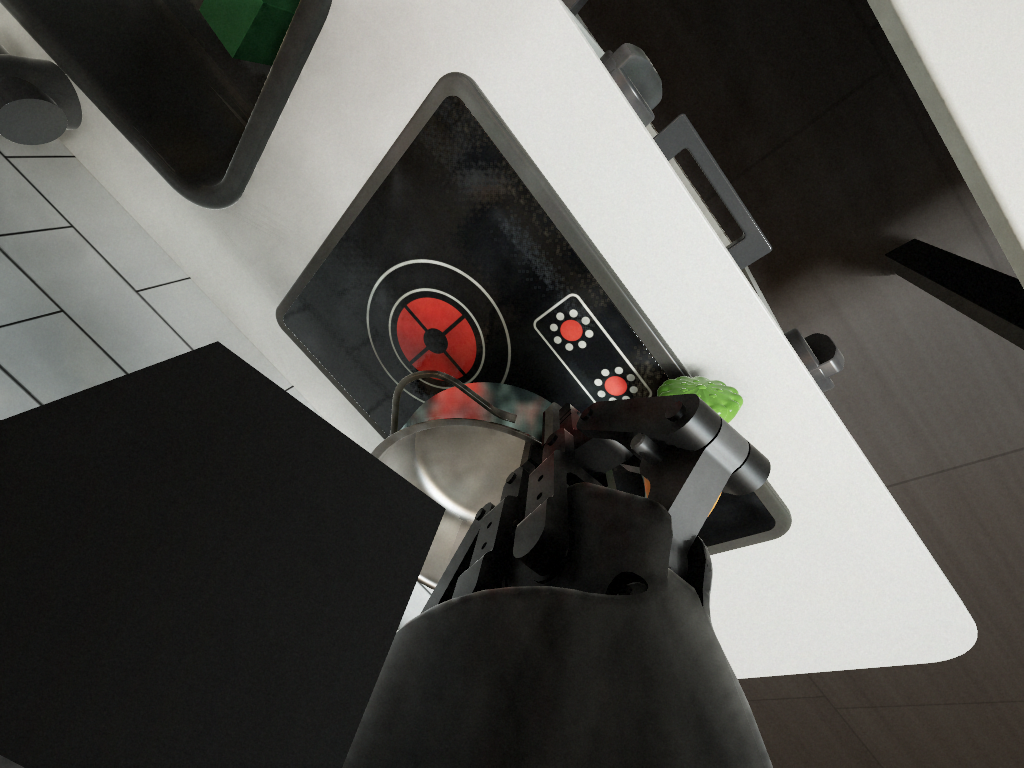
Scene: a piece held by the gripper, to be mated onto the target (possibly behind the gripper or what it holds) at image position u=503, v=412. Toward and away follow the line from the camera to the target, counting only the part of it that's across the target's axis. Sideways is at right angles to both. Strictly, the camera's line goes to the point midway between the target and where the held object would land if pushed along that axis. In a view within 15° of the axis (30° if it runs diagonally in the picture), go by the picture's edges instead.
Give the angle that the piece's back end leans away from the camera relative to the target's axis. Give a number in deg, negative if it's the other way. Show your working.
Leading end at (497, 458)
30 mm back along its center line: (486, 494)
If it were straight, that would be at (476, 493)
The difference has a component of 3.5 px closer to the camera
At about 1.29 px/mm, that's 3.5 / 1.29 = 2.7 mm
Its back end leans asin(2.7 / 30) = 5° that way, so its leading end points farther from the camera
Answer: -5
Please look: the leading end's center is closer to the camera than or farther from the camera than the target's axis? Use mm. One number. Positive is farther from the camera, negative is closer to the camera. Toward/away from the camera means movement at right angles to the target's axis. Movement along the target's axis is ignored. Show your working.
Leading end at (497, 458), target at (503, 412)
Gap along the axis ≈ 14.1 mm
Pushed straight on, it lands at (506, 444)
Its miss has a component of 25.7 px farther from the camera
Scale that way ≈ 1.28 px/mm
Offset = 25.7 / 1.28 = 20.1 mm
Answer: 20.1
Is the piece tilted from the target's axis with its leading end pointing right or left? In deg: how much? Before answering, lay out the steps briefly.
Leading end at (497, 458)
30 mm back along its center line: (486, 494)
If it were straight, that would be at (476, 493)
The difference has a component of 8.5 px right
At about 1.92 px/mm, that's 8.5 / 1.92 = 4.4 mm
Its back end leans asin(4.4 / 30) = 8° that way, so its leading end points left
Answer: Left, 8 deg
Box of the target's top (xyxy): [280, 86, 781, 593]
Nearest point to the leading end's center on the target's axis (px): (494, 425)
